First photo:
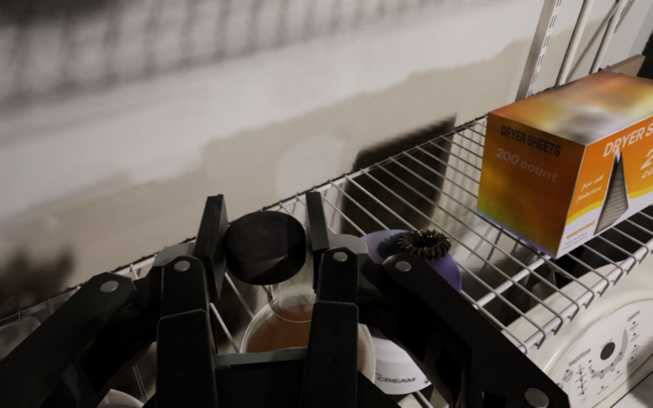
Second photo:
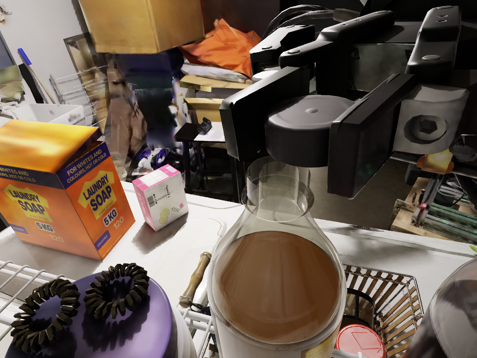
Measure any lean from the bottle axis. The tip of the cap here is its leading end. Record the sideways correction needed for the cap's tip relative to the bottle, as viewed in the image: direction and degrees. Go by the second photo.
Left, 4°
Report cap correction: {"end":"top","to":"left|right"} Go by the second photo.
{"end":"top","to":"right"}
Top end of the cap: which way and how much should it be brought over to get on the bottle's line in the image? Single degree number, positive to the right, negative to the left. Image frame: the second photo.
4°
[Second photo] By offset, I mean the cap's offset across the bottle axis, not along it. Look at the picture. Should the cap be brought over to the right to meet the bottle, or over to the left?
left
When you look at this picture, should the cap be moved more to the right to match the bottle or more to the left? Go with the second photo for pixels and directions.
left
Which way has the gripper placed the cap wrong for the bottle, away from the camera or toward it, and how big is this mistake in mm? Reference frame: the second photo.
Toward the camera, 4.4 mm.
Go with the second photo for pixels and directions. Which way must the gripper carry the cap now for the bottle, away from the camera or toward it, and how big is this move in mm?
Away from the camera, 4.4 mm.
